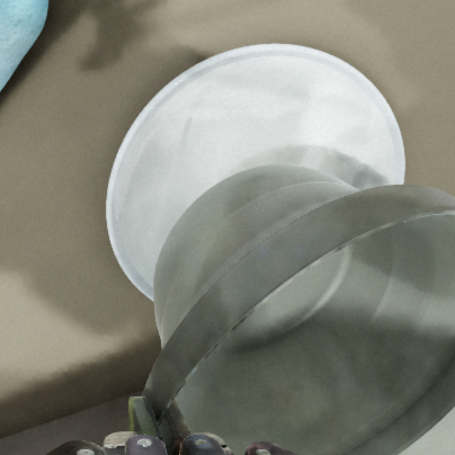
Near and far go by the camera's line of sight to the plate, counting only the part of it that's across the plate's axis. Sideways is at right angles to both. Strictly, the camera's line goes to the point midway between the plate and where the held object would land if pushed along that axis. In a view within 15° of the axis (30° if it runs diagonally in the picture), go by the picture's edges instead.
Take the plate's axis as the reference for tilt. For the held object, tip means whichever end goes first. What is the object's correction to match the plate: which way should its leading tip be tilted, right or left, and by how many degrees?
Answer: Right, 7 degrees
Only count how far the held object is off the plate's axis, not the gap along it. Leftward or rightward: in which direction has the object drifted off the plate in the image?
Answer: Leftward
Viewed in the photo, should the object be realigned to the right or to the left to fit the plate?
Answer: Right
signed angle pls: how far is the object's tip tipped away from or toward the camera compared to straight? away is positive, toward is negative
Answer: +2°
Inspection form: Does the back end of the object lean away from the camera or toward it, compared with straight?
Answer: The back end leans 2° toward the camera.
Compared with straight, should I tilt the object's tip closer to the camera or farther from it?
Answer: Closer to the camera.
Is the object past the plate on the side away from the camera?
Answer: Yes
